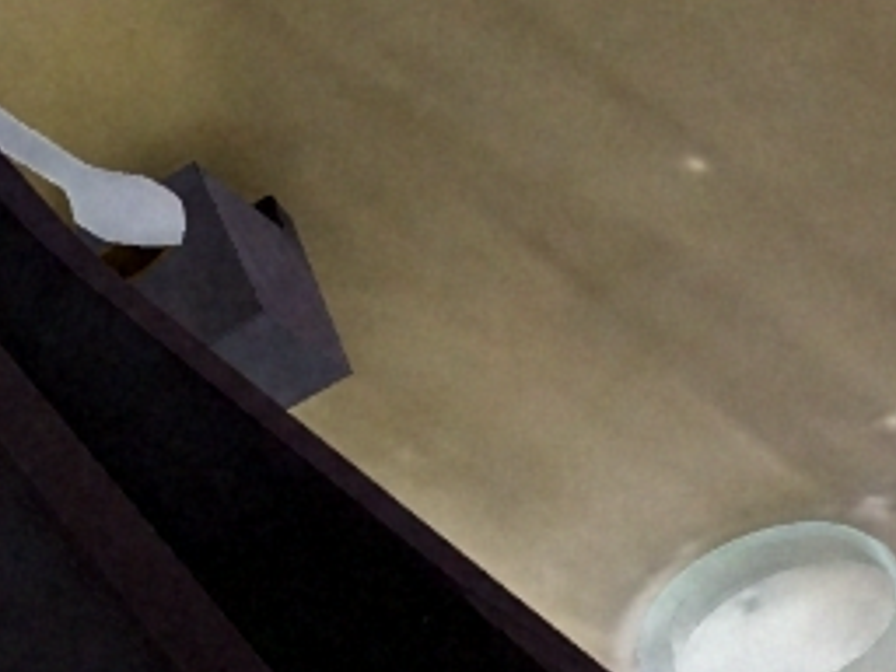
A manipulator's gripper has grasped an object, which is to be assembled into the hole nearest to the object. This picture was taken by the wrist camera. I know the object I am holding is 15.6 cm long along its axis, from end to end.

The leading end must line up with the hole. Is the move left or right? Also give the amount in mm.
Left, 8.6 mm
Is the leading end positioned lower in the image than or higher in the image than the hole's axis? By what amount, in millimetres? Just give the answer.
Lower, 1.8 mm
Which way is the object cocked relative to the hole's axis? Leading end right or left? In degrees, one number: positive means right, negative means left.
0.2
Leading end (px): (179, 242)
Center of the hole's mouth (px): (126, 259)
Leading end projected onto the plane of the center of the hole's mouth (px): (212, 265)
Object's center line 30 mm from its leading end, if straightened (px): (24, 136)
